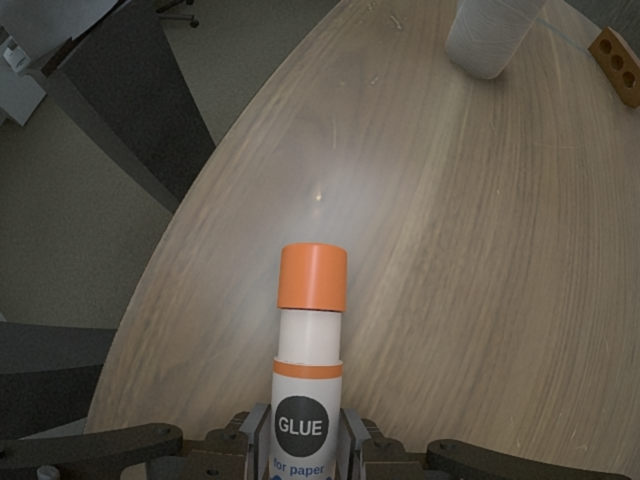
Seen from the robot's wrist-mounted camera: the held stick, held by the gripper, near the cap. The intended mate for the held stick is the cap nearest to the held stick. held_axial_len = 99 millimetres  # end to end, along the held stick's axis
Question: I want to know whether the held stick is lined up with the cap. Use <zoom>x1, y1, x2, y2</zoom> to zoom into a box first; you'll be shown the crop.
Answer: <zoom>180, 210, 450, 480</zoom>
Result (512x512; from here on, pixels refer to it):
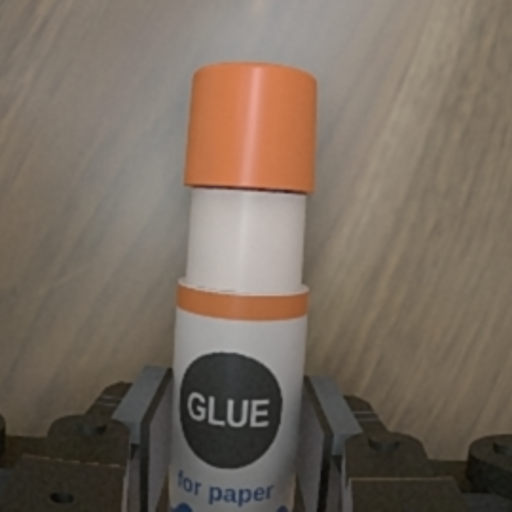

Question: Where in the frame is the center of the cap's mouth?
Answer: [248, 189]

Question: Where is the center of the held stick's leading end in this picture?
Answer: [249, 192]

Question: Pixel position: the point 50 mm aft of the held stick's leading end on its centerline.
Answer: [235, 412]

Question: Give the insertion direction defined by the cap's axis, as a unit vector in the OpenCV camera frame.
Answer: [0.05, -0.96, 0.27]

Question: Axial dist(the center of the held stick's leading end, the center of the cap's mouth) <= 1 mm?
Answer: Yes

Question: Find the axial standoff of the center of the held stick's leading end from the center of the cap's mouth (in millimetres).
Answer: 0.6 mm

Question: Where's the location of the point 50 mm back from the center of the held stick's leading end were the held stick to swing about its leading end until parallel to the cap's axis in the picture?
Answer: [237, 412]

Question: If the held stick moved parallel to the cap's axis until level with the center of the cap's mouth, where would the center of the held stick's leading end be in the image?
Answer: [249, 190]
